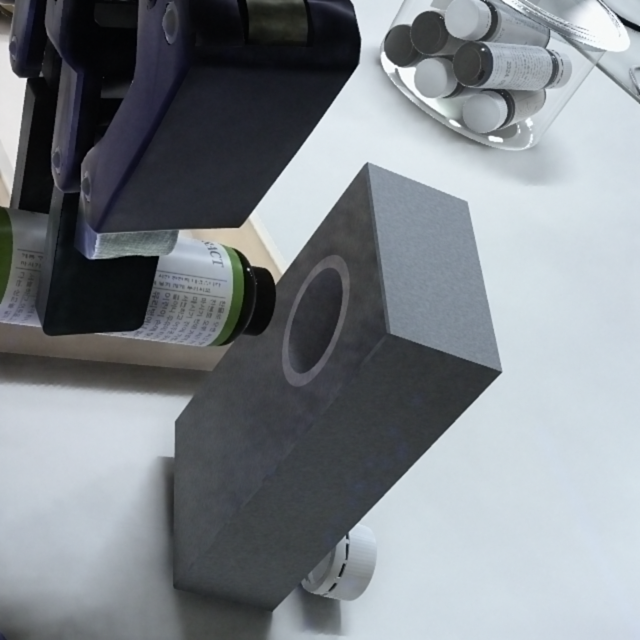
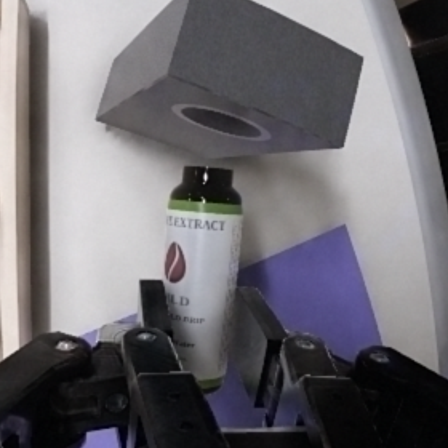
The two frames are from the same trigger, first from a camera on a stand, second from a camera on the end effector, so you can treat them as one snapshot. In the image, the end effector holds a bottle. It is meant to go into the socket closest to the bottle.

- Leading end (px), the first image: (257, 301)
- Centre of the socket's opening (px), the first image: (314, 320)
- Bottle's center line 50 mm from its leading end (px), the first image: (55, 271)
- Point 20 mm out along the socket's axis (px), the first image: (238, 294)
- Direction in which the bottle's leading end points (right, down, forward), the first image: [0.83, 0.12, 0.54]
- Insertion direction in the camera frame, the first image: [0.87, 0.29, 0.39]
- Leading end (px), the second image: (208, 168)
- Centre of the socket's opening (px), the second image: (221, 122)
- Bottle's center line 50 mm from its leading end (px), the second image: (194, 326)
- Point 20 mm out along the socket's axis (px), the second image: (203, 183)
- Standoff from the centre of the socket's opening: 15.0 mm
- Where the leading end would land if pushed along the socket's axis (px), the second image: (221, 123)
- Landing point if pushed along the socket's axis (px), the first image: (314, 320)
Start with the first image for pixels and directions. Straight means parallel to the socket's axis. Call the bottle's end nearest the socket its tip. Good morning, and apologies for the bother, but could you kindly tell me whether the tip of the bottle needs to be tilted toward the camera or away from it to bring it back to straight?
Toward
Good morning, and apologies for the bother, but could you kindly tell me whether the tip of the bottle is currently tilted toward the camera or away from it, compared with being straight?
Away
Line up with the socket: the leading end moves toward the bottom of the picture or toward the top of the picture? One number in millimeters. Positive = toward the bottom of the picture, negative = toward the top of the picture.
-0.1
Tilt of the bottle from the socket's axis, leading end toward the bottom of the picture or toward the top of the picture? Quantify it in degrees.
Up, 9°
